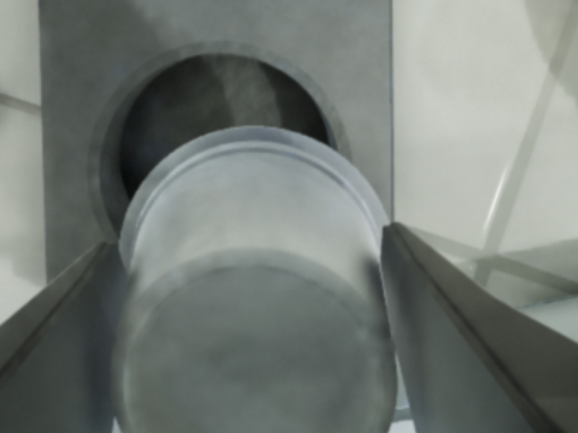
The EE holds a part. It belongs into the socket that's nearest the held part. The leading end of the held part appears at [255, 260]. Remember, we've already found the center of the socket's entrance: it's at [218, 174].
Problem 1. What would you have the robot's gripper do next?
Tilt the part's back end 6° toward the top of the picture, pivoting on its leading end. Move the part 8.8 mm left and 10.3 mm toward the top of the picture. Then guide it straight in.
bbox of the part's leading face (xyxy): [119, 126, 394, 389]
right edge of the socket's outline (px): [340, 175]
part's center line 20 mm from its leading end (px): [253, 305]
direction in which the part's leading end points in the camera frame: [0.07, -0.14, 0.99]
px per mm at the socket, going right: 4.3
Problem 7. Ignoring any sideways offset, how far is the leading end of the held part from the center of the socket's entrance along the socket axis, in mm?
Unclear from nearly end-on: about 27 to 47 mm. A side view would settle it.
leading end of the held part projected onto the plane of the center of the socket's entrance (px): [256, 218]
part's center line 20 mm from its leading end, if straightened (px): [254, 293]
